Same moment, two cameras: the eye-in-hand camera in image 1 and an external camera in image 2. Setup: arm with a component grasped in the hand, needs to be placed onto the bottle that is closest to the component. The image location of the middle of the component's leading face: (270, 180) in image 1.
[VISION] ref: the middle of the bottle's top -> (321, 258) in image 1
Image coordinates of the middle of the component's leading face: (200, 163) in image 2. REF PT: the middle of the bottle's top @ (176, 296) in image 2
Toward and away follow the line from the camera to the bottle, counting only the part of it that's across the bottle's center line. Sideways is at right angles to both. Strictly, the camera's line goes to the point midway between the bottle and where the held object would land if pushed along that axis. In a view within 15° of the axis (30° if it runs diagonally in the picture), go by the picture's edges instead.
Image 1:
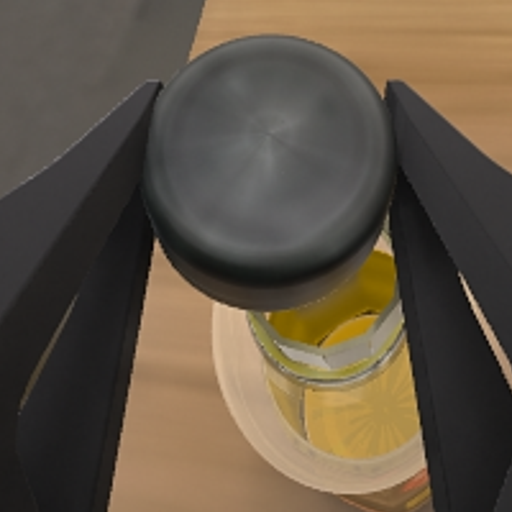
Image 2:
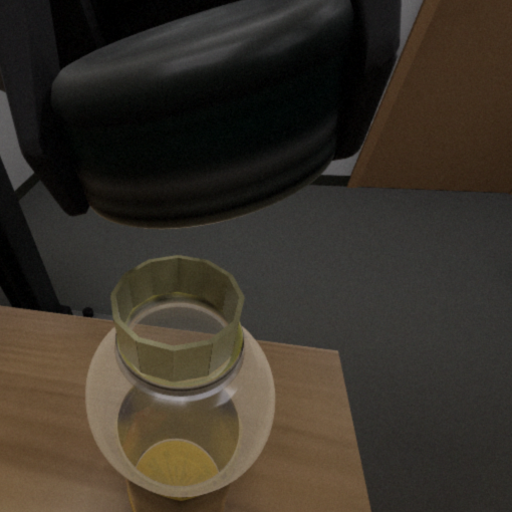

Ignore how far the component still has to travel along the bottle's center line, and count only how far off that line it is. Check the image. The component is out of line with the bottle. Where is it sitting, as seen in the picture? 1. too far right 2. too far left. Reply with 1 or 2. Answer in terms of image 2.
1
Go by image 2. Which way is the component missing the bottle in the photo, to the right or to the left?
It's missing it to the right.
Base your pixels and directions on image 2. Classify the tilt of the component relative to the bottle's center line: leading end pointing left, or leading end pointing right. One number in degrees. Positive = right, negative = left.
+10
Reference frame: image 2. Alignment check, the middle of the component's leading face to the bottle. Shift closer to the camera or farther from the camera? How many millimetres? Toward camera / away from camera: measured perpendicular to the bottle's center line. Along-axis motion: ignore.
Farther, 3 mm
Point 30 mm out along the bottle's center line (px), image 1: (299, 205)
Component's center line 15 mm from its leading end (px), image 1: (269, 142)
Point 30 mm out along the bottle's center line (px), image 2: (175, 187)
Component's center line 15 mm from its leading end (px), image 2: (186, 56)
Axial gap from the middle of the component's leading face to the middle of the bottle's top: 35 mm
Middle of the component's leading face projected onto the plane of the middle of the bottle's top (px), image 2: (192, 303)
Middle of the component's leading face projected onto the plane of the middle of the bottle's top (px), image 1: (301, 246)
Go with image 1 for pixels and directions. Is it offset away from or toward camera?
Away
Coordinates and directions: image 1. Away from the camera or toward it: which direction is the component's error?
Away from the camera.
